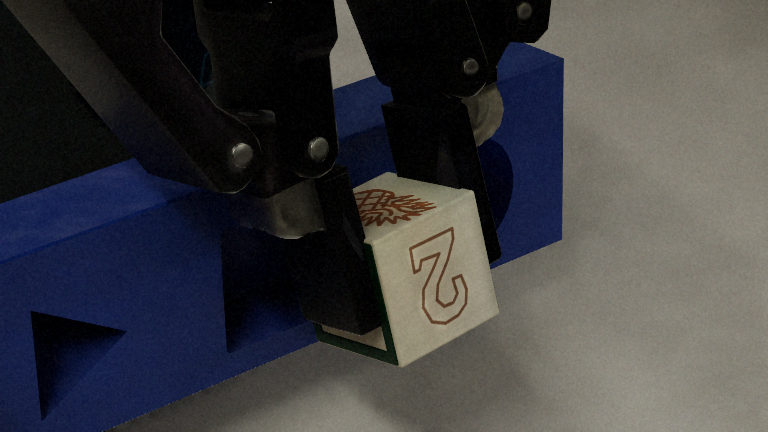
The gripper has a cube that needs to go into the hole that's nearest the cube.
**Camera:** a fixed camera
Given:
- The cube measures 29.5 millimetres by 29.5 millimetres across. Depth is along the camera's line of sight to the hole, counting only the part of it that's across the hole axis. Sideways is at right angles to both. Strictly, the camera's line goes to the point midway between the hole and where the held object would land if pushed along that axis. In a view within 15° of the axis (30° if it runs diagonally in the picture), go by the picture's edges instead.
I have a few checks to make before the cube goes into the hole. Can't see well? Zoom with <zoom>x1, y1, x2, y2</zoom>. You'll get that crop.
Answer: <zoom>90, 12, 510, 432</zoom>
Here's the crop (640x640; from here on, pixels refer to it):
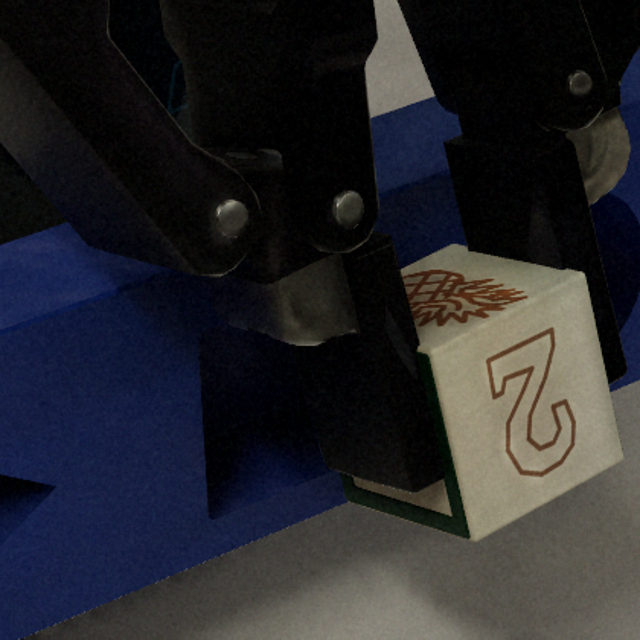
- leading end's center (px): x=399, y=371
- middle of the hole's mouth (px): x=287, y=396
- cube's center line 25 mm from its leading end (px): x=510, y=401
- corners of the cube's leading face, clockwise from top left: x=298, y=317, x=455, y=240, x=496, y=423, x=344, y=504
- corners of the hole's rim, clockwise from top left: x=197, y=333, x=364, y=271, x=371, y=454, x=208, y=521
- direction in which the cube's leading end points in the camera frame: [-0.63, -0.15, 0.76]
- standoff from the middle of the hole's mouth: 10.8 mm
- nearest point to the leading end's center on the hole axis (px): x=333, y=421
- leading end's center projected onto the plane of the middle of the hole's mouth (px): x=353, y=347
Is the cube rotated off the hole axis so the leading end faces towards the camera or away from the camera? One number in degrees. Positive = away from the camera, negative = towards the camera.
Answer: +7
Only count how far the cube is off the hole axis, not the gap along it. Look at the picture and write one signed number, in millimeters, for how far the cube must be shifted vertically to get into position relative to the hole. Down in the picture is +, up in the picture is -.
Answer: +10.8 mm
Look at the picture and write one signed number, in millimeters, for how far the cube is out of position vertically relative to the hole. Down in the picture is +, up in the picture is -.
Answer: -10.8 mm
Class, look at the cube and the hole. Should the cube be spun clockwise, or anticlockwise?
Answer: clockwise
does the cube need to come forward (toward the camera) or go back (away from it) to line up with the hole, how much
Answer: forward, 7.3 mm
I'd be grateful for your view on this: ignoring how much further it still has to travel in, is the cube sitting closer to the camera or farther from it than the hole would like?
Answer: farther
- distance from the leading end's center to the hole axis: 13.0 mm
